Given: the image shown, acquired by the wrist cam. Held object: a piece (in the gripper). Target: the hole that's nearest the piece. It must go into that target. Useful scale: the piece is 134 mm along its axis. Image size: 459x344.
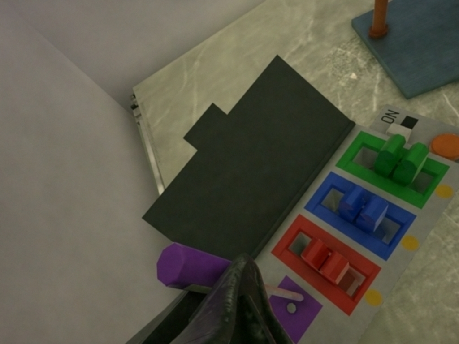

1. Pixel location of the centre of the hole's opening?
[290, 308]

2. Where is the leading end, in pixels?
[302, 298]

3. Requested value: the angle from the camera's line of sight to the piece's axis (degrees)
24°

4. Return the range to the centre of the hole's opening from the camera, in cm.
23.8 cm

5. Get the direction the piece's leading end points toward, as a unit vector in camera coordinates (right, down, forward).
[0.60, 0.43, 0.68]

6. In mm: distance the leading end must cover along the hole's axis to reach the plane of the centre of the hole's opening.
Can't tell exactly from nearly end-on: about 0 to 10 mm. A side view would help.

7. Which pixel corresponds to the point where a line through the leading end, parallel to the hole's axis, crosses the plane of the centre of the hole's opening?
[302, 298]

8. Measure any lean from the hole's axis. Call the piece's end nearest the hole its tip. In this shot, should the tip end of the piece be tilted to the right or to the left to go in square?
It should be tilted to the left.

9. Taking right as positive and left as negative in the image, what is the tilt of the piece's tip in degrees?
16°

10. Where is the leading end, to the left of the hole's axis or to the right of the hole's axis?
right

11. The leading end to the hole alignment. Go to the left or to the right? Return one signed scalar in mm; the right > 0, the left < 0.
-10

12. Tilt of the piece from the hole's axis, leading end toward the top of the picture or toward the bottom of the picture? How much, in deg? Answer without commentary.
down, 4°

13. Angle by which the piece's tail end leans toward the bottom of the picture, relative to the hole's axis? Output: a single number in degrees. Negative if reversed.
-4

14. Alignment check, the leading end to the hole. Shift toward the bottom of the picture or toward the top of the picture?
down

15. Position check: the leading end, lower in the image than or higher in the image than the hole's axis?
higher
